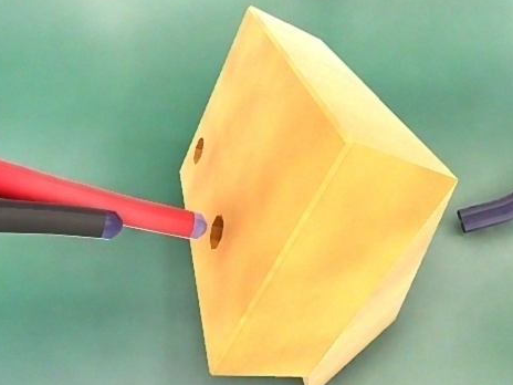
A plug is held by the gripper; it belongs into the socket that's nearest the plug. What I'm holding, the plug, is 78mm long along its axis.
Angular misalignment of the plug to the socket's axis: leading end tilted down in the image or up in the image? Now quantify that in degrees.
up, 1 degree
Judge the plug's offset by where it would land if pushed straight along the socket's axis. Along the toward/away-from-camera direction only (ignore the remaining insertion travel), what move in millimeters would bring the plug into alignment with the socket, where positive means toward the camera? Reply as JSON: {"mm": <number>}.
{"mm": -4.9}
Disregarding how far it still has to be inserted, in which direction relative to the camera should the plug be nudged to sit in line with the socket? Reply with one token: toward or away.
away
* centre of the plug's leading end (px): (205, 227)
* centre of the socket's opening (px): (216, 231)
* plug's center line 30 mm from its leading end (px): (24, 197)
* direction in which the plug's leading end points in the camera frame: [0.84, 0.19, 0.51]
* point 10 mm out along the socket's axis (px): (168, 222)
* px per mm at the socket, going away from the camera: 1.7
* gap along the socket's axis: 4.0 mm
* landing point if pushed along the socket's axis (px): (225, 231)
